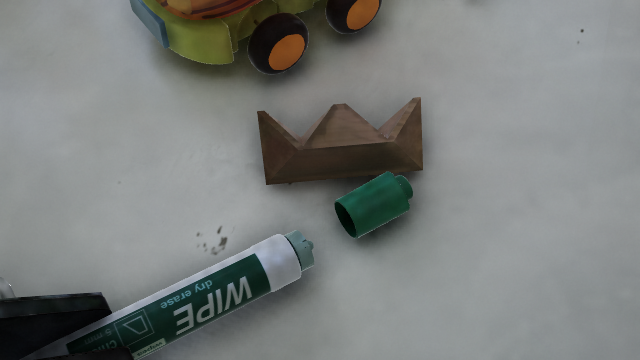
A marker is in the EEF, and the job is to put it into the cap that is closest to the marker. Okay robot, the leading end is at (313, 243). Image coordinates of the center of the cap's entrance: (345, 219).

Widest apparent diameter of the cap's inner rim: 40 px
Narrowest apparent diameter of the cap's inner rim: 11 px
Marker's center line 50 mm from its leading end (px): (181, 308)
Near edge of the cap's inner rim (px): (350, 216)
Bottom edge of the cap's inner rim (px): (355, 237)
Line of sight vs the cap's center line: 74 degrees
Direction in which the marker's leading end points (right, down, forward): [0.85, -0.39, 0.34]
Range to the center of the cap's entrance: 22.6 cm
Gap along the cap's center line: 16.0 mm
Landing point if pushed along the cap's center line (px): (350, 222)
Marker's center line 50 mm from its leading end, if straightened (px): (184, 315)

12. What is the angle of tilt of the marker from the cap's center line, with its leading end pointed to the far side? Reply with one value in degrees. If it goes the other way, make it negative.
4

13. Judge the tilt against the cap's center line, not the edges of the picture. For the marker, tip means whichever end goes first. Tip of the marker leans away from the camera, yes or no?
Yes

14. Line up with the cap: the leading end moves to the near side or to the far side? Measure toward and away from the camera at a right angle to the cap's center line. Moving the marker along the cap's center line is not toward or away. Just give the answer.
Far side

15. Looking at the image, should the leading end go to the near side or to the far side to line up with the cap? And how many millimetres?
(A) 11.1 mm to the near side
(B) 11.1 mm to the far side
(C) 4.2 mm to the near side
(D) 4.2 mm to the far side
D

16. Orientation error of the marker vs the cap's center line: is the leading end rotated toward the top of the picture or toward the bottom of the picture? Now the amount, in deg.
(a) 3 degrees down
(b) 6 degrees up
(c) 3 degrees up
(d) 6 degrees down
a

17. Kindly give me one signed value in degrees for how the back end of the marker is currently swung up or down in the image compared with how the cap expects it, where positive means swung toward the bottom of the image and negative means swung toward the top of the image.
-3°

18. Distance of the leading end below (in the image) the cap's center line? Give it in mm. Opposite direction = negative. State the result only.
1.8
